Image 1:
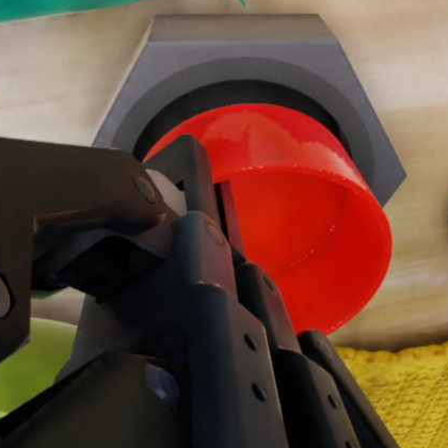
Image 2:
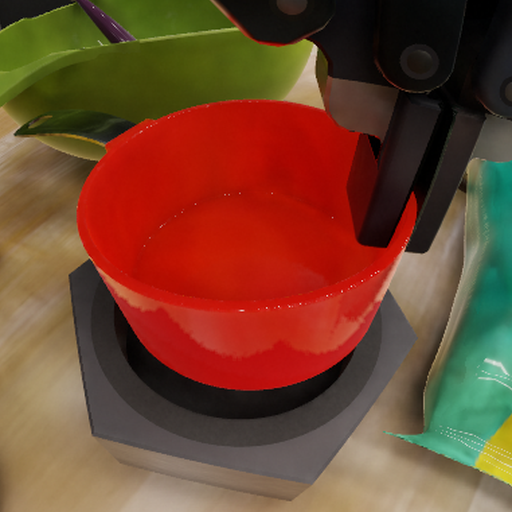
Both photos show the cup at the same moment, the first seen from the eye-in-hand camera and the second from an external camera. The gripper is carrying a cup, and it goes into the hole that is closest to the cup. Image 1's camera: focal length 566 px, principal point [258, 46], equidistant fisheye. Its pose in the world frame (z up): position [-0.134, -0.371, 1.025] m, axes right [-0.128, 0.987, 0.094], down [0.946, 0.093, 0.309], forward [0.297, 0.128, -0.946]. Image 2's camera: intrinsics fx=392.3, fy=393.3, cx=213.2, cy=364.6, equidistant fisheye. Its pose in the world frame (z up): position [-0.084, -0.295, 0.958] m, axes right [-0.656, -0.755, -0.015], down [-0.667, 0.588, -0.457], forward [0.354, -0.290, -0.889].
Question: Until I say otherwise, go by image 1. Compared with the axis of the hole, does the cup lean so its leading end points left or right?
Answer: left
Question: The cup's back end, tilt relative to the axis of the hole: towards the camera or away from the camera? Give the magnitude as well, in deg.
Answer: away, 4.2°
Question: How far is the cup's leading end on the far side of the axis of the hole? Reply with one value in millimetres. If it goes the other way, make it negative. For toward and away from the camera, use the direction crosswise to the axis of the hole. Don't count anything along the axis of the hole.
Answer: -3.5
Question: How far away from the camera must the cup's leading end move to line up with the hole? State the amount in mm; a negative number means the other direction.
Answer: 3.5
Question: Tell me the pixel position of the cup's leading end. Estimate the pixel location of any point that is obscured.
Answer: [243, 199]
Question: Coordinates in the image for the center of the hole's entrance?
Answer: [242, 185]
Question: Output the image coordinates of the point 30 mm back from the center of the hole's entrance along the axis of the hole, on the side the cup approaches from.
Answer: [249, 238]
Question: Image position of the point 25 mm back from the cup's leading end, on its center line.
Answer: [256, 252]
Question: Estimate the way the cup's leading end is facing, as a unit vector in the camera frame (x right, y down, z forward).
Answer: [-0.17, -0.37, 0.91]
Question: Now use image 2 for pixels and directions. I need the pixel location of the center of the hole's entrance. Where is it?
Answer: [238, 299]
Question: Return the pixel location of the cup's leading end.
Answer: [250, 274]
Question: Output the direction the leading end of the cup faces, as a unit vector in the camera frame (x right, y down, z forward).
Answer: [0.11, 0.45, 0.89]
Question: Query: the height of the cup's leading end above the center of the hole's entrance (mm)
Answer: 14.3 mm
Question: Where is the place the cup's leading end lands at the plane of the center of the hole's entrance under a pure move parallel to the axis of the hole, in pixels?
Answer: [247, 304]
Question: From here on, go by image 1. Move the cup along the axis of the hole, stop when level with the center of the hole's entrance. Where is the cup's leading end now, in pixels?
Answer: [240, 176]
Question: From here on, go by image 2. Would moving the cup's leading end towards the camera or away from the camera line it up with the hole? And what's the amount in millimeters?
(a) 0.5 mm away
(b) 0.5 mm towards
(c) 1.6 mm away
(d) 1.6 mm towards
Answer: c
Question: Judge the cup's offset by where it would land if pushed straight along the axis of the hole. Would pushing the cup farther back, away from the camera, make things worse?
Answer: No
